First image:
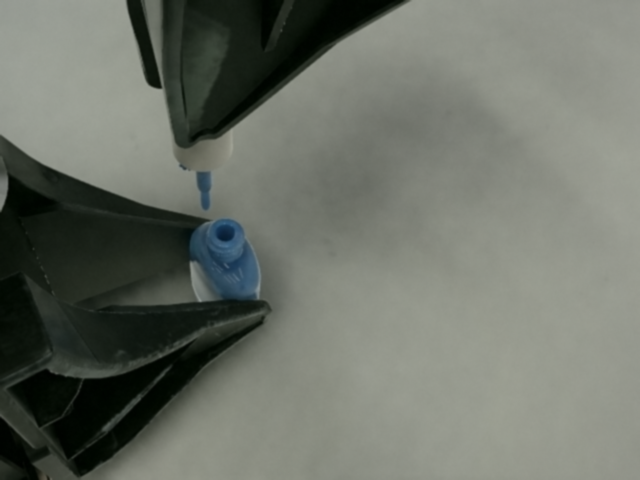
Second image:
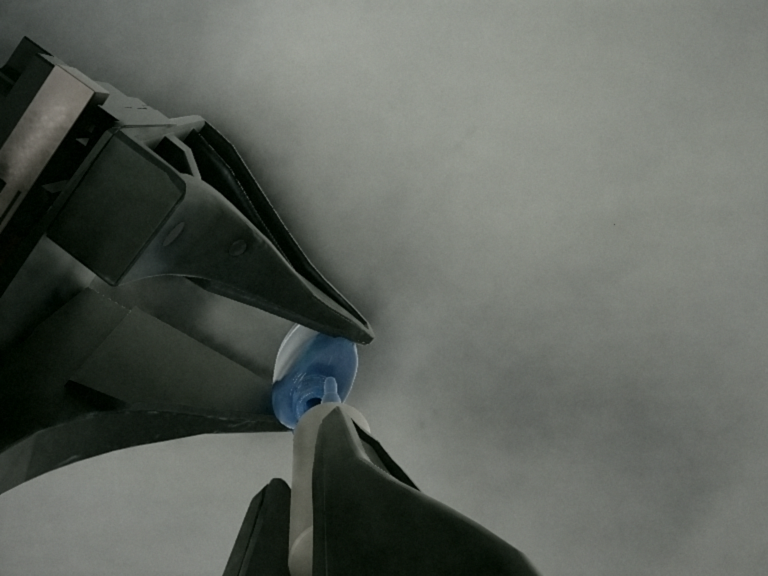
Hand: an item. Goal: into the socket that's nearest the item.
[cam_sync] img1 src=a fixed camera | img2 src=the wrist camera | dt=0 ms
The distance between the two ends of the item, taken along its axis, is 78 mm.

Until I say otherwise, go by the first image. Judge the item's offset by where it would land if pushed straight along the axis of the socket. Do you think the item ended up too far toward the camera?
No

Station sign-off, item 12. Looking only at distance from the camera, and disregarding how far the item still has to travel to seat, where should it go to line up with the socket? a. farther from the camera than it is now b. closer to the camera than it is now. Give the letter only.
b

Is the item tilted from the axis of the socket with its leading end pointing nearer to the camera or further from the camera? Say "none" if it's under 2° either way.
none

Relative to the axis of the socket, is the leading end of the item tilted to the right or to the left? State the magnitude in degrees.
0.4° right

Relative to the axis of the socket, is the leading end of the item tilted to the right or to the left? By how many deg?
0.4° right

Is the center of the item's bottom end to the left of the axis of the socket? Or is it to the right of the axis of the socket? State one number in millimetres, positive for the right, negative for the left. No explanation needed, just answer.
-6.2

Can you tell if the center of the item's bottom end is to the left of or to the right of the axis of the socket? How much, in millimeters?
6.2 mm left
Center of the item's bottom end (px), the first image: [205, 209]
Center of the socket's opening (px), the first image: [225, 232]
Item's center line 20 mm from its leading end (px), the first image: [203, 175]
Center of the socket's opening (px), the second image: [315, 408]
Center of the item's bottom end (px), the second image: [330, 379]
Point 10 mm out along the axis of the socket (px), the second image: [316, 424]
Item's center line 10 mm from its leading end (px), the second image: [330, 394]
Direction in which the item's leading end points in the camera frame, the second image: [-0.09, -0.23, 0.97]
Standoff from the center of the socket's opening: 2.1 mm
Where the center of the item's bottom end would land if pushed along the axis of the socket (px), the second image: [330, 376]
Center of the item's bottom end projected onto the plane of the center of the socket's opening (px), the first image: [205, 212]
